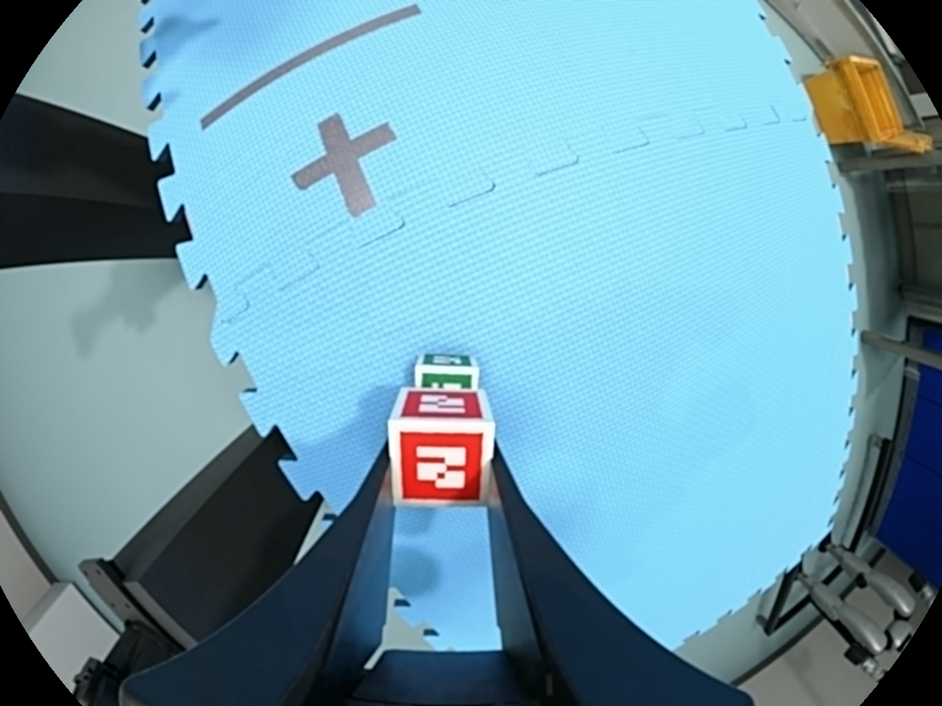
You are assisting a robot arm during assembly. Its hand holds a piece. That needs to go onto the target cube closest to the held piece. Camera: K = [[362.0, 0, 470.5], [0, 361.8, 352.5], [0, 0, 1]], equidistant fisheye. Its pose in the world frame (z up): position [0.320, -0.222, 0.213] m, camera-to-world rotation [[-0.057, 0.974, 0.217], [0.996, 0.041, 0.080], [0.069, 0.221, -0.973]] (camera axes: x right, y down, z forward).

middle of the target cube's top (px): (446, 397)
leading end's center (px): (442, 426)
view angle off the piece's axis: 25 deg
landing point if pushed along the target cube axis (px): (442, 390)
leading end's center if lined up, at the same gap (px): (446, 435)
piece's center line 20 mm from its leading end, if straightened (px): (441, 449)
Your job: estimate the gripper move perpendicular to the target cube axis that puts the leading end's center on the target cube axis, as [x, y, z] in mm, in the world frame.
[3.9, 1.9, 0.0]
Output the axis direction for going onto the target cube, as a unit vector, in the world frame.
[0.00, 0.00, -1.00]
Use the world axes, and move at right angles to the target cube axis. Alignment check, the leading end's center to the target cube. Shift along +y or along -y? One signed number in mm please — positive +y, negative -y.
1.9
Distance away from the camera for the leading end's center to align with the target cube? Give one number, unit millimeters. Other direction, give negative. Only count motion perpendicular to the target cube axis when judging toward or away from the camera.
4.0
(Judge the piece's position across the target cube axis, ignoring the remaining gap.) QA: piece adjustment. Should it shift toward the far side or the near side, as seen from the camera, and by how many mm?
Far side, 4.0 mm
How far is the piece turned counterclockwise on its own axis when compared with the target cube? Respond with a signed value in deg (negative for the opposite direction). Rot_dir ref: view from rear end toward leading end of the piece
1
